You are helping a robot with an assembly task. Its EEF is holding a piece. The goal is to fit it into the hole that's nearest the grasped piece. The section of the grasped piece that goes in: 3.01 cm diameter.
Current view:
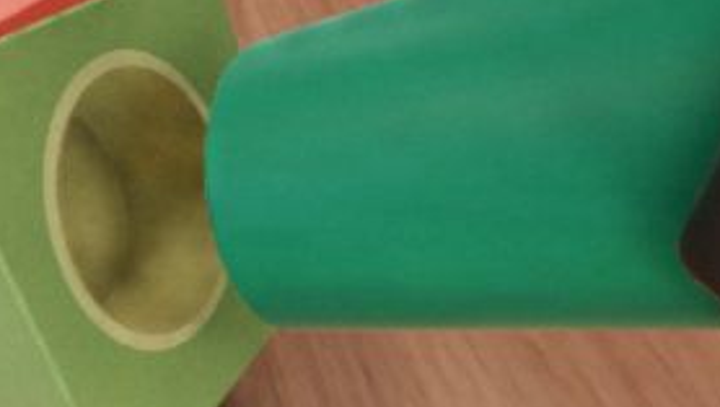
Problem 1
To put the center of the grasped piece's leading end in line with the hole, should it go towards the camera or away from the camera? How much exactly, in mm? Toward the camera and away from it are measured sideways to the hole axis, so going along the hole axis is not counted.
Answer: towards, 3.1 mm
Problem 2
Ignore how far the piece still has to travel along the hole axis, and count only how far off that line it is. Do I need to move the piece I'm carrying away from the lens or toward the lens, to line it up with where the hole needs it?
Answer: I need to move it toward the lens.
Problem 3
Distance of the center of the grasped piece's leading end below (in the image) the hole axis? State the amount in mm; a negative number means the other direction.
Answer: 0.5
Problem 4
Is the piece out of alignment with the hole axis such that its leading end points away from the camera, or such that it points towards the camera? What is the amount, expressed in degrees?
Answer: towards, 1°
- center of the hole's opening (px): (154, 202)
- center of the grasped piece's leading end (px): (281, 188)
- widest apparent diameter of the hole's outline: 271 px
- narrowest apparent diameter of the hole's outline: 169 px
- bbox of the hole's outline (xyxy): [56, 65, 228, 335]
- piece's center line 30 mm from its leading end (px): (639, 139)
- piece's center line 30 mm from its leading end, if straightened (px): (638, 138)
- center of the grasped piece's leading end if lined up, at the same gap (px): (265, 185)
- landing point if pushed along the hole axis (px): (171, 203)
